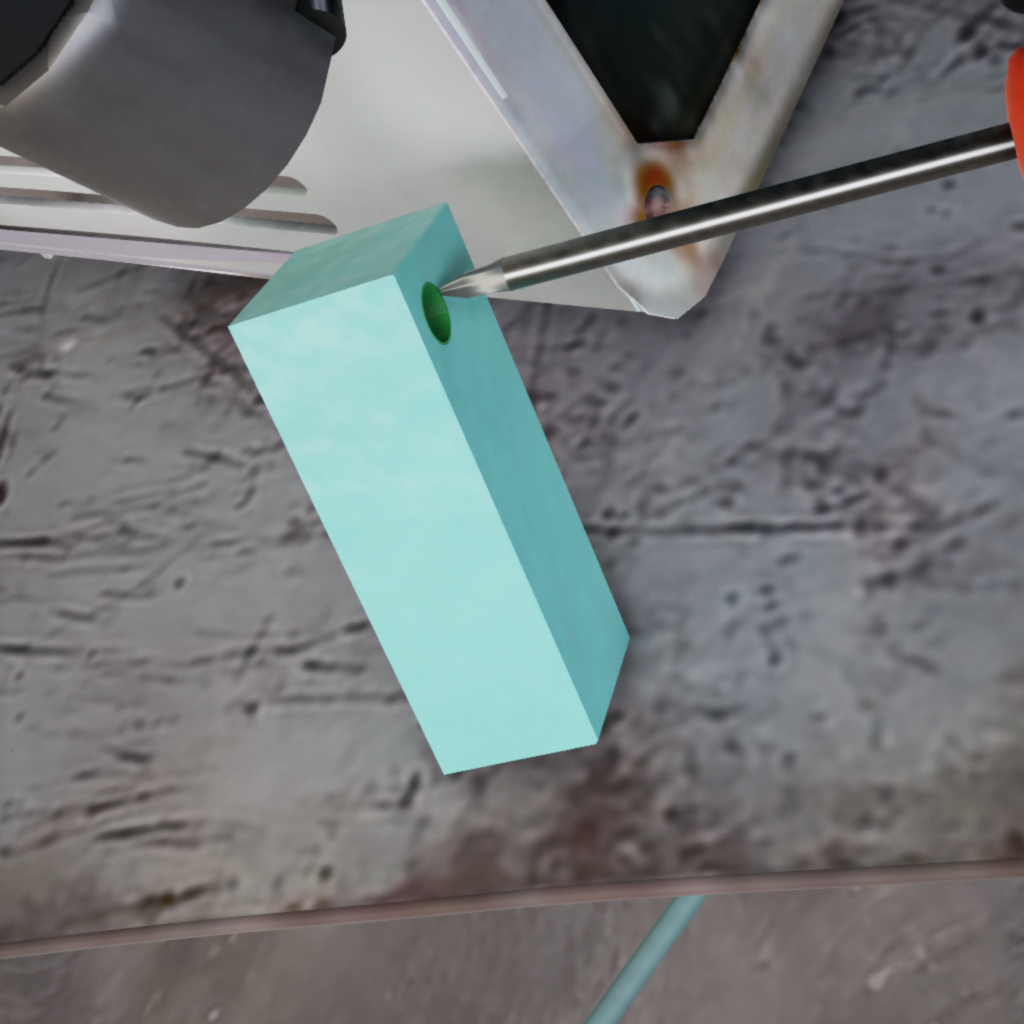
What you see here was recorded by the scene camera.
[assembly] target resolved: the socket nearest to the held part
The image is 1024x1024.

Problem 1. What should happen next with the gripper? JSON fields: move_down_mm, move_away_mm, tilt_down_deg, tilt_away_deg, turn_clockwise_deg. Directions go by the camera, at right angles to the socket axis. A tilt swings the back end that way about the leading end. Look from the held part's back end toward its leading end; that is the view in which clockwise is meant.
{"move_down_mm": 3.3, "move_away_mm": -2.6, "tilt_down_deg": -2, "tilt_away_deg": -6, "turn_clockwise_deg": 0}
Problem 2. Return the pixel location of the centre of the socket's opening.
[436, 313]
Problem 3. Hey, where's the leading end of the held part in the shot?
[442, 291]
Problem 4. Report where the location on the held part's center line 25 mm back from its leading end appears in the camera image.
[580, 254]
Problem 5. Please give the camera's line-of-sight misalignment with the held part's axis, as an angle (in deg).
74.6
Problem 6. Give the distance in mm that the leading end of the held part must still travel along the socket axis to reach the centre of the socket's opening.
1.1 mm
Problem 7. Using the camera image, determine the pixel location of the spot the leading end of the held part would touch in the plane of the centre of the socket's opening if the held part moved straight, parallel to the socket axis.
[436, 293]
